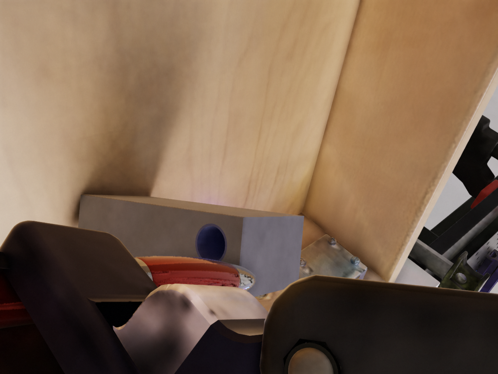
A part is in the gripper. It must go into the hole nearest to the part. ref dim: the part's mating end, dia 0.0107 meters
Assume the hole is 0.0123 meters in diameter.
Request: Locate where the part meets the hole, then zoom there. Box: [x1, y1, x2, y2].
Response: [130, 124, 380, 374]
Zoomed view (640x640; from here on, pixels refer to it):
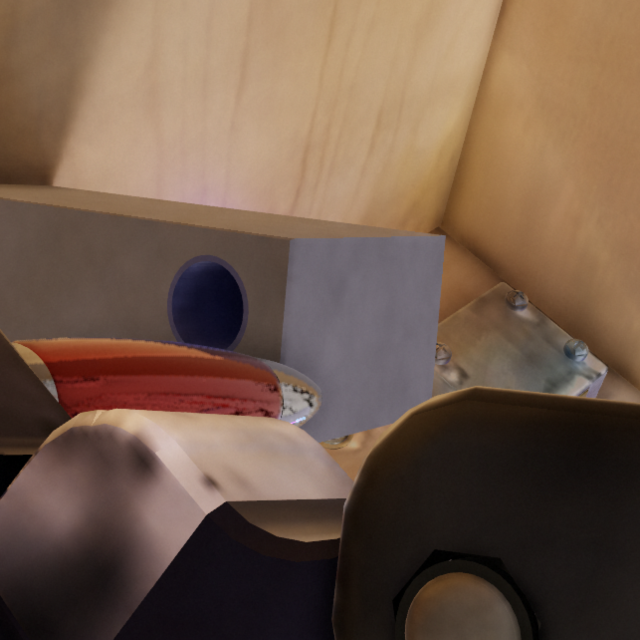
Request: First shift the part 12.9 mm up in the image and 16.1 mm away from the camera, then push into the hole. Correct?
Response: Not yet. Tilt the part's tail end 4.3 deg down in the image and 7.2 deg away from the camera, pivoting on its leading end. Then make that move, and slide it straight in.
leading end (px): (310, 397)
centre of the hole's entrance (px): (206, 307)
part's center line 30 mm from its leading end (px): (164, 406)
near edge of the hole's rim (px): (243, 301)
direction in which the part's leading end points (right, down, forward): [0.49, 0.14, 0.86]
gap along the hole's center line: 2.0 mm
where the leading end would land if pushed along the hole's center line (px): (319, 395)
